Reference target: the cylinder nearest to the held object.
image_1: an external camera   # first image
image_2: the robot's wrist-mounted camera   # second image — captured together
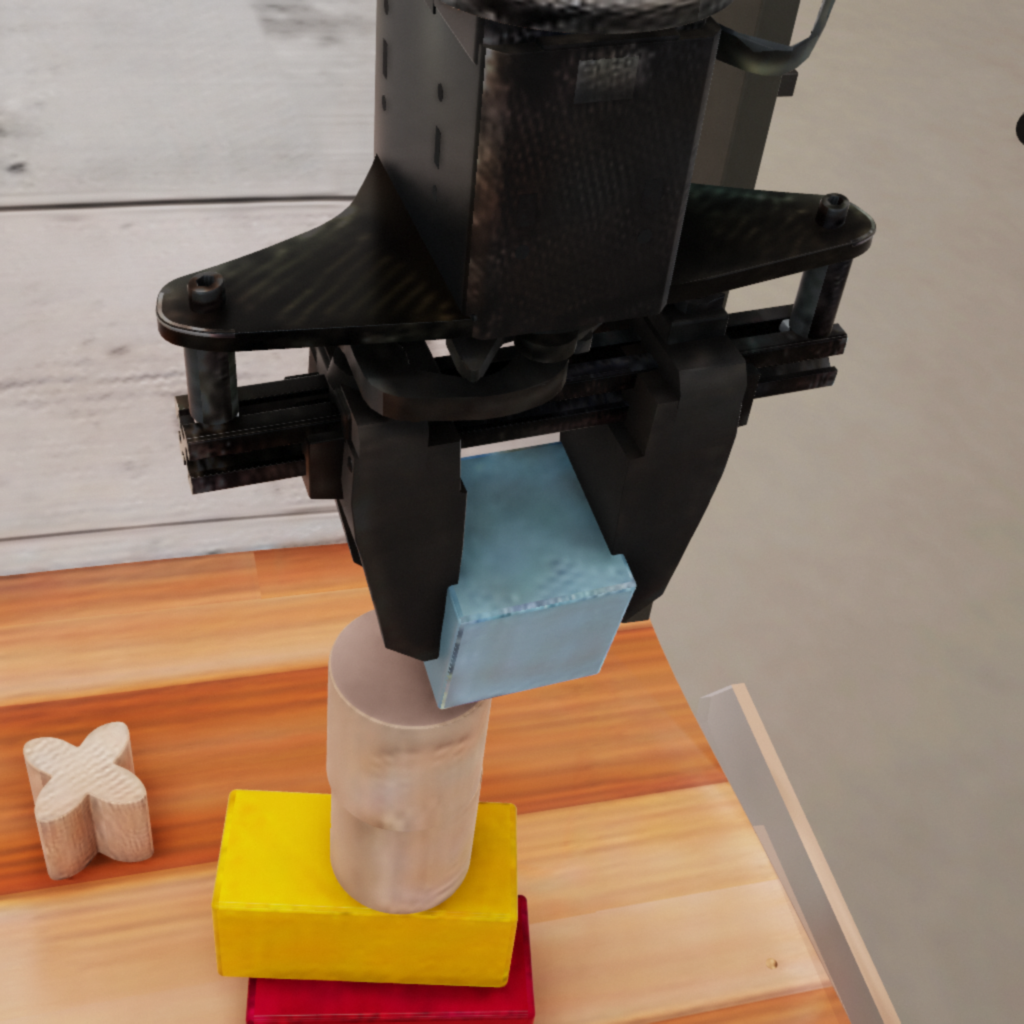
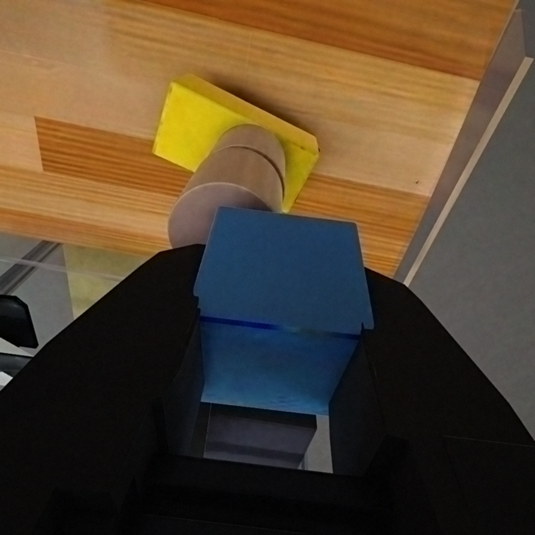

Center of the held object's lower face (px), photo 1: (494, 619)
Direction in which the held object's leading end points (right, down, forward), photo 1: [-0.15, 0.59, 0.80]
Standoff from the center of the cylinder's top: 8 mm
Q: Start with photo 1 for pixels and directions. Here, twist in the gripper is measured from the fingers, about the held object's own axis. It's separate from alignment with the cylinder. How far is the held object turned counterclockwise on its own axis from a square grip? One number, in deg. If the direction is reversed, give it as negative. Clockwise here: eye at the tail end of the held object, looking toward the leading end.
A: -0.6
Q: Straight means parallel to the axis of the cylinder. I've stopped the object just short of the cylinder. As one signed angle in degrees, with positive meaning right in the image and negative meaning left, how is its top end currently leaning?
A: 3.3°
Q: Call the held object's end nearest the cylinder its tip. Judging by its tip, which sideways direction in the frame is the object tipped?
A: Left
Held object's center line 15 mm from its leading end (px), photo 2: (274, 314)
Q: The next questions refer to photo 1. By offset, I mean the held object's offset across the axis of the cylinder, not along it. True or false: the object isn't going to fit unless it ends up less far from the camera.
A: True
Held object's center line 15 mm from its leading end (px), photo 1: (506, 571)
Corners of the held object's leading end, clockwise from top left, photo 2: (217, 203), (357, 220), (325, 310), (217, 297)
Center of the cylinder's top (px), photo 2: (224, 238)
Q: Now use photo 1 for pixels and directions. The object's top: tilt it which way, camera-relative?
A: Away from the camera.
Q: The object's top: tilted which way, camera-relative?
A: Toward the camera.
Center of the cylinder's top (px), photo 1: (412, 661)
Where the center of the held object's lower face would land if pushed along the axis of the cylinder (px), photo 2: (279, 246)
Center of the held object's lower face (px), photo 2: (278, 263)
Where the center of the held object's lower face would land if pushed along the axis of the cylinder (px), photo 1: (490, 649)
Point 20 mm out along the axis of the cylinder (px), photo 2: (210, 285)
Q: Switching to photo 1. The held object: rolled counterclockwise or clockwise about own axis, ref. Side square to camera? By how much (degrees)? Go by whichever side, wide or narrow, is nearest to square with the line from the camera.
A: 29.9 degrees counterclockwise
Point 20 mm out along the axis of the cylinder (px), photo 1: (418, 581)
